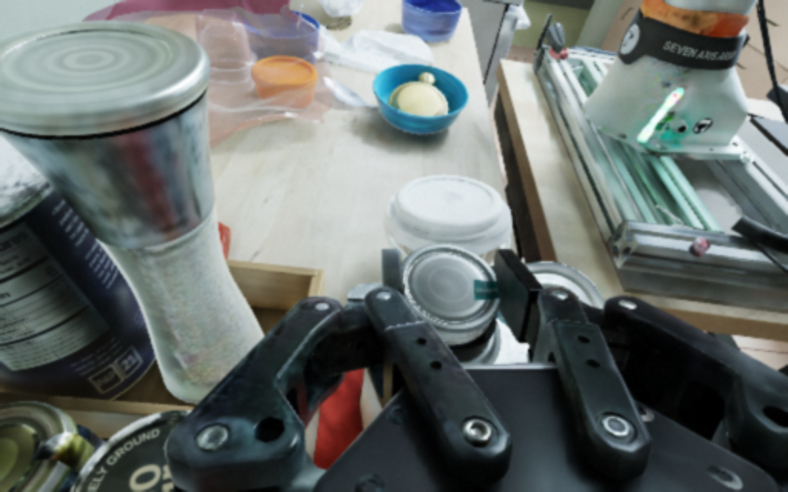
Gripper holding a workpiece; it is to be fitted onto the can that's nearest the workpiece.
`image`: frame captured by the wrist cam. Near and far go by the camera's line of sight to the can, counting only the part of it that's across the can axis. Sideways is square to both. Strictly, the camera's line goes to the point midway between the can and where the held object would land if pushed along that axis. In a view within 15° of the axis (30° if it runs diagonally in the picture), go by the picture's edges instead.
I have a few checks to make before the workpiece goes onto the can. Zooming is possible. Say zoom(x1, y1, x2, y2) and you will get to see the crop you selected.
zoom(330, 180, 540, 390)
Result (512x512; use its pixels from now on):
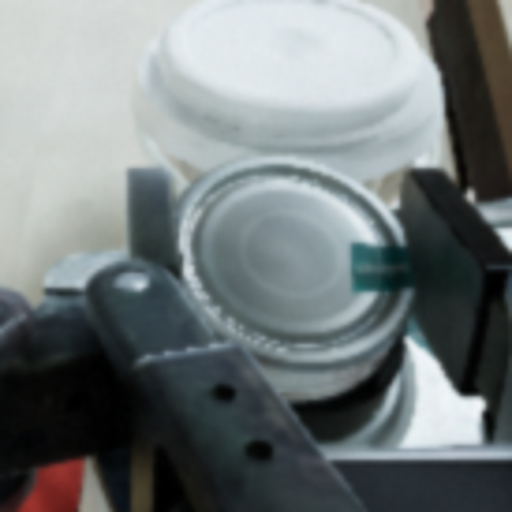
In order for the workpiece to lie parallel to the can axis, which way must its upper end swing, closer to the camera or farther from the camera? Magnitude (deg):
farther, 4°
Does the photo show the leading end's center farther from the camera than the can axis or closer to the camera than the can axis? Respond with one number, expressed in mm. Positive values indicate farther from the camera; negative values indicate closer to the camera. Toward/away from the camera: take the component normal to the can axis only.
0
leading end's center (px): [276, 293]
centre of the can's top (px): [301, 315]
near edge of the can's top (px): [269, 402]
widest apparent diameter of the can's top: 219 px
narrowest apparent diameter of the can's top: 171 px
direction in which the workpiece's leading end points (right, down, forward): [-0.10, 0.63, 0.77]
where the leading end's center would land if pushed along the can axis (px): [273, 302]
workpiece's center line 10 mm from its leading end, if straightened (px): [288, 259]
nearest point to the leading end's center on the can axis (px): [305, 305]
